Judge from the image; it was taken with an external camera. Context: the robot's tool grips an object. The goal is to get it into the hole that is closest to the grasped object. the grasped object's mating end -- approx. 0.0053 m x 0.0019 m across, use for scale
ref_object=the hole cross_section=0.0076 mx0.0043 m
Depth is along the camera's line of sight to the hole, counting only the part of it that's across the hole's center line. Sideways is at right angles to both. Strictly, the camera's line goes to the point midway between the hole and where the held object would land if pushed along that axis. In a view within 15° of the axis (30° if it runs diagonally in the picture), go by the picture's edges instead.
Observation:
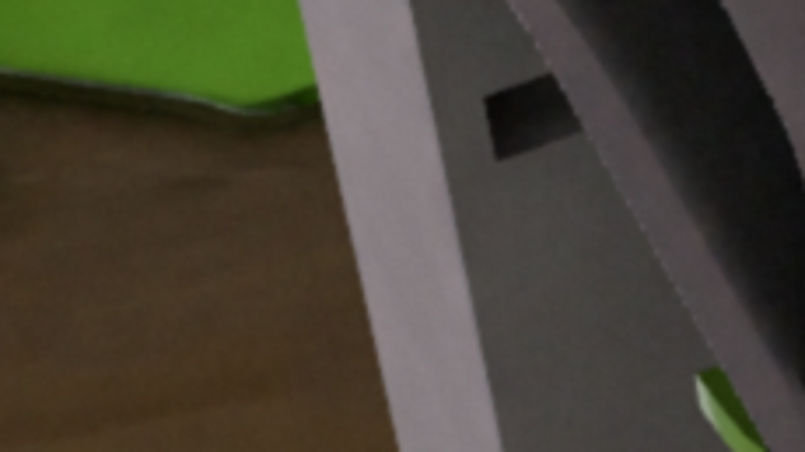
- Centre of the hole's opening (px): [551, 107]
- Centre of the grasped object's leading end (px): [714, 384]
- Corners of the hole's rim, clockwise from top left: [482, 97], [607, 52], [619, 118], [496, 163]
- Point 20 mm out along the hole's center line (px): [717, 263]
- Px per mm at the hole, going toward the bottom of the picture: 18.0
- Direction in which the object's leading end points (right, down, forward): [-0.36, -0.24, 0.90]
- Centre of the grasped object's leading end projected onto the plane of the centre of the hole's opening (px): [532, 199]
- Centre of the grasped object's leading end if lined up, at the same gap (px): [738, 283]
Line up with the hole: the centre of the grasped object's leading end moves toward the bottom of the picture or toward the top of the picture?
Up
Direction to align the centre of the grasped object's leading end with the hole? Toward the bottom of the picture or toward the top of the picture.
Up
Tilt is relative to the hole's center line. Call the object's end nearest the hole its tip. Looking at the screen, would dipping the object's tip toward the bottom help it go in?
No
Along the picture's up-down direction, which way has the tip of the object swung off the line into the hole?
Downward
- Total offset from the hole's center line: 0.6 cm
